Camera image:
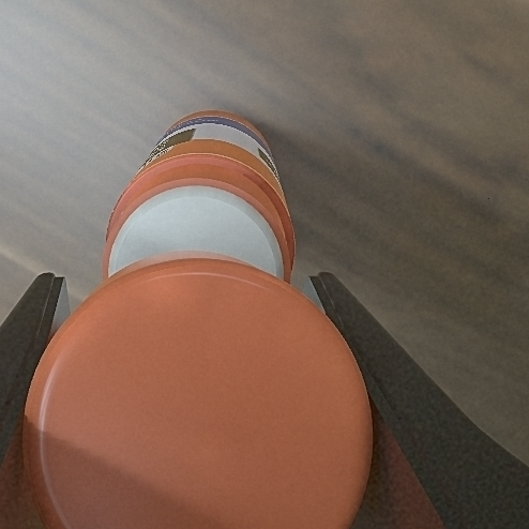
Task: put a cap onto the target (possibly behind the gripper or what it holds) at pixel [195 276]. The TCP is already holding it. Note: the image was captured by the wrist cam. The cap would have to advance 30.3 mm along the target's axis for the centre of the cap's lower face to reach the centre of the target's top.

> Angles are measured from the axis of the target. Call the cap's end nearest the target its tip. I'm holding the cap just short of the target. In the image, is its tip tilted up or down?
Down

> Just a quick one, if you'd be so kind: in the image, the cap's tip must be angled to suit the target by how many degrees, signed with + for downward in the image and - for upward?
-11°

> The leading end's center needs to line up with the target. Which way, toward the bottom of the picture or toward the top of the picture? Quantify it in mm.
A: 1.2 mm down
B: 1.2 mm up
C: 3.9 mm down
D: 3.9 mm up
D

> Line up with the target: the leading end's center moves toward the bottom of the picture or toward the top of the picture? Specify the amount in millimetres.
up, 3.9 mm
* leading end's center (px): (190, 389)
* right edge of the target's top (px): (284, 277)
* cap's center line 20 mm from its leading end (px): (197, 428)
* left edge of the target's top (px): (106, 275)
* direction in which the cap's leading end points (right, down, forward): [-0.03, 0.11, 0.99]
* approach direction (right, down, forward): [0.04, -0.09, 1.00]
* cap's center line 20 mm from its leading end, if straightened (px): (178, 477)
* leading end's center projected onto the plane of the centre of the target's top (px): (200, 306)
